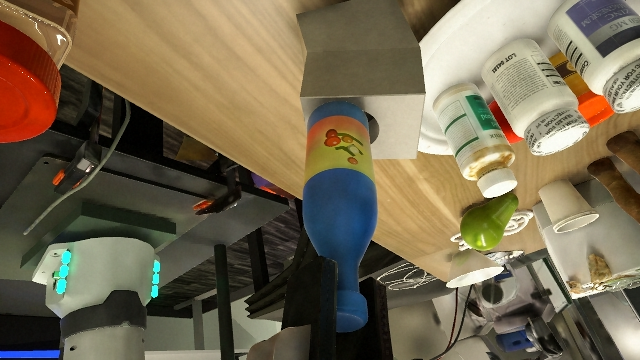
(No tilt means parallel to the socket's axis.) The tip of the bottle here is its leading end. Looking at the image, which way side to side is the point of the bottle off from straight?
Left
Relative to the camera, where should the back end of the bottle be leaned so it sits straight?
Away from the camera
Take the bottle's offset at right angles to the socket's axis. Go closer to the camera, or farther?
Farther.
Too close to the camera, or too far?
Too close.
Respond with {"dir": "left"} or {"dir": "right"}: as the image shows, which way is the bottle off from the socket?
{"dir": "left"}
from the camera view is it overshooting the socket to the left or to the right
to the left
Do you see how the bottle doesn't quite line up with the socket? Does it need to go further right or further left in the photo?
It needs to go further right.
